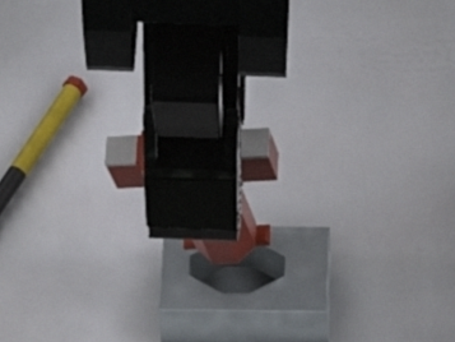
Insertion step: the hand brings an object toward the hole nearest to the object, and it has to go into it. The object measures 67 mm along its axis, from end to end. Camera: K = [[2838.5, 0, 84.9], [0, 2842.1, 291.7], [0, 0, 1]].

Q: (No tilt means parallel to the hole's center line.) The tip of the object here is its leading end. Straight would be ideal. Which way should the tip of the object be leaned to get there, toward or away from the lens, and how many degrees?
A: Toward the lens, 11°

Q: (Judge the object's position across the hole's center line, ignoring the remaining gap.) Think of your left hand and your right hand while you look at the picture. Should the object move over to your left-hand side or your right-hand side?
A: It should move over to the right-hand side.

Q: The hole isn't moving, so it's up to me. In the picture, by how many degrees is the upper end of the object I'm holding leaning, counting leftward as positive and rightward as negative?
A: 10°

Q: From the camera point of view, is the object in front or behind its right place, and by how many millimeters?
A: Behind, 3 mm

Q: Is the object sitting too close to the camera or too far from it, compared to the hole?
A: Too far

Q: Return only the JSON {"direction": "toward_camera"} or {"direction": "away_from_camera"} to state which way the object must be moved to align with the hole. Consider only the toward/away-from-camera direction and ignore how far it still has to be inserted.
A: {"direction": "toward_camera"}
